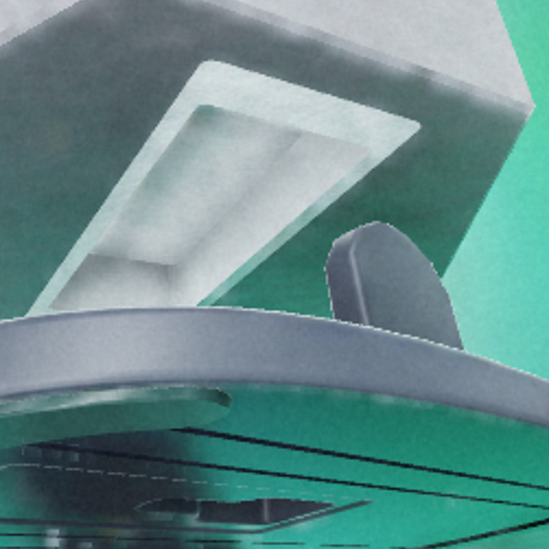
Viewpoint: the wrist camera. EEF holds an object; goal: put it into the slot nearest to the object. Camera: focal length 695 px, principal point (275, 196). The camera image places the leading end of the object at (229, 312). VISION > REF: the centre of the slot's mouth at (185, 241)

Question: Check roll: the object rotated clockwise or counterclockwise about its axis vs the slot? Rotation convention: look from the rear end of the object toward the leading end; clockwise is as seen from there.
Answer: clockwise
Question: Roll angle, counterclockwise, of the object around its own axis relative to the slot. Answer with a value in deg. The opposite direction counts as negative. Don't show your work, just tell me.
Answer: -15
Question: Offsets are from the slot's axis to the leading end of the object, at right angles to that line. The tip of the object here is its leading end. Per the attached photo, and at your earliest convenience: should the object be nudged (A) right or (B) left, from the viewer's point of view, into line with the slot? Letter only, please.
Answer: B
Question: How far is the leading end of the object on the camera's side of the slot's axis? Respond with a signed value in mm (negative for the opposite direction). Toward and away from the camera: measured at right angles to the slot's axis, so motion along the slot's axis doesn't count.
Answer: 3.0
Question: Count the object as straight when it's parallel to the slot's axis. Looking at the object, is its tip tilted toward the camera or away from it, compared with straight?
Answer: away
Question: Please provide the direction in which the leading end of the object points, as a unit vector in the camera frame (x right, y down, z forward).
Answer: [-0.11, -0.82, 0.56]
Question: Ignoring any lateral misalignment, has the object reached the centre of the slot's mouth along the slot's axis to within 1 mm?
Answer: no
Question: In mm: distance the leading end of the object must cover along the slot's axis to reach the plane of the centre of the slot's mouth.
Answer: 14.3 mm
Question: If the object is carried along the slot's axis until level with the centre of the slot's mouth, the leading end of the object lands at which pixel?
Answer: (222, 230)
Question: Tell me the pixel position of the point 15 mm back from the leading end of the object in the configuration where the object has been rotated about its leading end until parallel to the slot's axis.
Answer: (237, 410)
